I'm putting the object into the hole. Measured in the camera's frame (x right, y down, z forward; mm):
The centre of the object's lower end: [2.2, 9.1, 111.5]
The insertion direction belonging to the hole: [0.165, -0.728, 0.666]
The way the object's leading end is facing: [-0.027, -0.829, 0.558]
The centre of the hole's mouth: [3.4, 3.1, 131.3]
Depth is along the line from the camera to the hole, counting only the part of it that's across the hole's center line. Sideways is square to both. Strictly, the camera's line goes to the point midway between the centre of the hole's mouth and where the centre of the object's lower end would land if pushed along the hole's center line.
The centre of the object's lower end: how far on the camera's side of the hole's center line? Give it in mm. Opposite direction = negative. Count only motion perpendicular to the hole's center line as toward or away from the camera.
10.7
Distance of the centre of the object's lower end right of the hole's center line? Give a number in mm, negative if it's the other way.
0.6
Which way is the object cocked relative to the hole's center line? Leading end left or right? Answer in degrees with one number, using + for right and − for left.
-12
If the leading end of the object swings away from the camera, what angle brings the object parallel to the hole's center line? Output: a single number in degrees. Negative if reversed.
7
